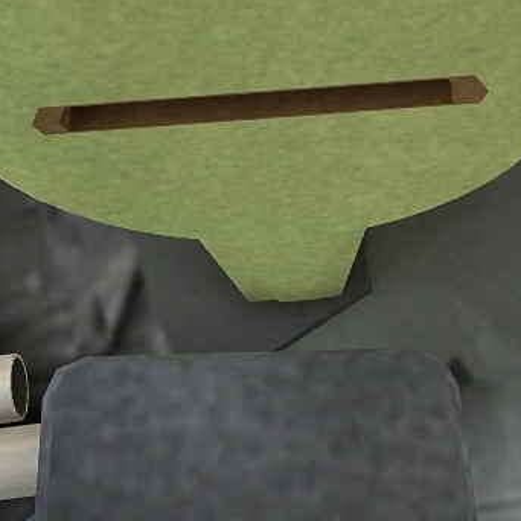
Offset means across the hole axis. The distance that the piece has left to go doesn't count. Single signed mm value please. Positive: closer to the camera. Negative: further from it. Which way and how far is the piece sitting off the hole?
-15
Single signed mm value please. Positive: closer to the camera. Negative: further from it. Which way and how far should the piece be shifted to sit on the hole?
15
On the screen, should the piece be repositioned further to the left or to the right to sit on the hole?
It should be repositioned further to the right.
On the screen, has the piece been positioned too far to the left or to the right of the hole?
It has been positioned too far to the left.
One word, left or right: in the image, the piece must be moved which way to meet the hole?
right
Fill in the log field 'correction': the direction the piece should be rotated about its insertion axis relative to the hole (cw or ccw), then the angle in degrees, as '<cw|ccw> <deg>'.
ccw 8
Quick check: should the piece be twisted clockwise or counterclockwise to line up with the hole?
counterclockwise
